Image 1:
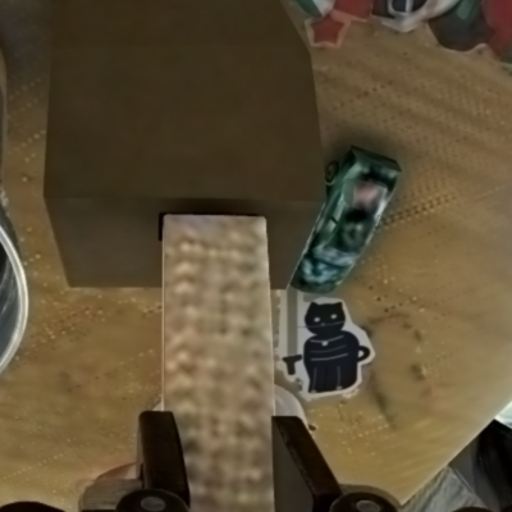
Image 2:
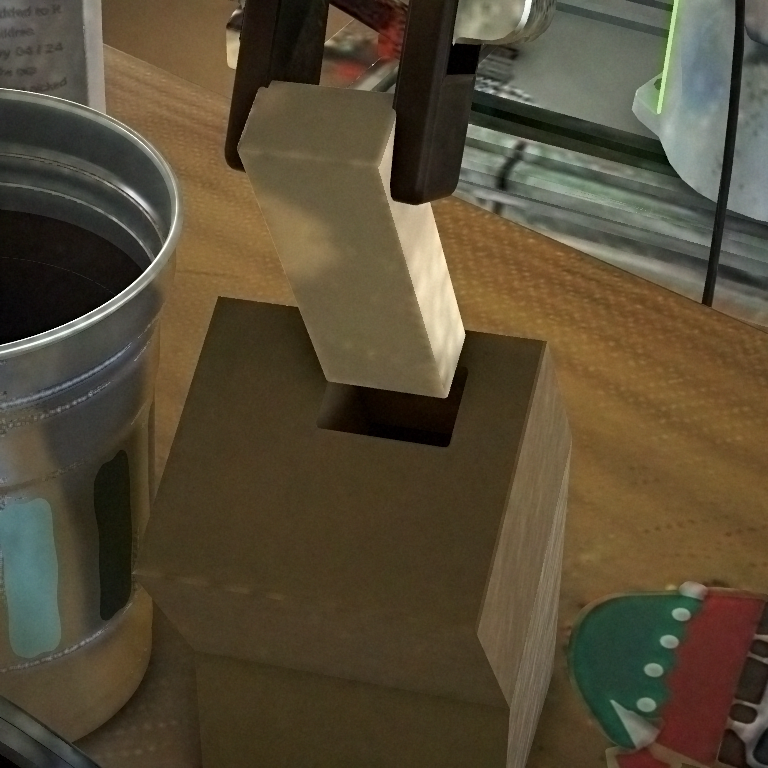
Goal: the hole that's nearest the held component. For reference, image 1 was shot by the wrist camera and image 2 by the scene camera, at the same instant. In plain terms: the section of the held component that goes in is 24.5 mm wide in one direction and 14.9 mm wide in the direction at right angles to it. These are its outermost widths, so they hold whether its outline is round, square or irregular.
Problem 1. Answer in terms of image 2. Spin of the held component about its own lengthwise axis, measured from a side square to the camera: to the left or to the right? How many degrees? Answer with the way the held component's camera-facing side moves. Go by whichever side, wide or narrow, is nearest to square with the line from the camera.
30 degrees left

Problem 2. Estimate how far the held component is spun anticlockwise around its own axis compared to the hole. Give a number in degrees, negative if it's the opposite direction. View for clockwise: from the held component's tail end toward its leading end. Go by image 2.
0

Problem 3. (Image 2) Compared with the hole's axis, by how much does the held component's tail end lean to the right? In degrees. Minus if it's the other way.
2

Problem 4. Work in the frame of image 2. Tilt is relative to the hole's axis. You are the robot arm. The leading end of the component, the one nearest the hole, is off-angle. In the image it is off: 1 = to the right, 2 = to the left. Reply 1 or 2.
2

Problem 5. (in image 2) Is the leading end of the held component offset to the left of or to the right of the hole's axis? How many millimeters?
3.6 mm right

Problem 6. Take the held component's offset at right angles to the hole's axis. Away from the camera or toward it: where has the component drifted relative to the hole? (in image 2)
Away from it

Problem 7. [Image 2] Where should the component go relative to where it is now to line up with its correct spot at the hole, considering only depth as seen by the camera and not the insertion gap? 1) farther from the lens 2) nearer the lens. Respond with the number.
2

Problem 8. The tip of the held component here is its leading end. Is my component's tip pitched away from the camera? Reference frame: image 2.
No.

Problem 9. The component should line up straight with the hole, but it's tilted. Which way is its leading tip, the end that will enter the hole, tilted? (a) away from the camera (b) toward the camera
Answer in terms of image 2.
b

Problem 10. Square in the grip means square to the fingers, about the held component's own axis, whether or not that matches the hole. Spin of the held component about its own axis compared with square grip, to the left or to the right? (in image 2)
Right
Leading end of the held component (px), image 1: (212, 229)
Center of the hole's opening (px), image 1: (210, 227)
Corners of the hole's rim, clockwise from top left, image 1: (158, 212), (267, 214), (258, 242), (158, 241)
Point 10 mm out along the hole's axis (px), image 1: (211, 263)
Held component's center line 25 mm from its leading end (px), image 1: (215, 322)
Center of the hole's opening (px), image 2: (392, 397)
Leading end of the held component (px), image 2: (396, 358)
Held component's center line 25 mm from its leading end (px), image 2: (373, 288)
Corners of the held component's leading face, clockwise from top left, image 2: (346, 317), (466, 334), (448, 400), (325, 382)
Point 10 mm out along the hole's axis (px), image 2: (382, 374)
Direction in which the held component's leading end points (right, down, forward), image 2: [0.17, 0.50, 0.85]
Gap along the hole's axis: 3.5 mm
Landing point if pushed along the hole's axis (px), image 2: (399, 366)
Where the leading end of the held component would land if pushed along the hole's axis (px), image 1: (212, 216)
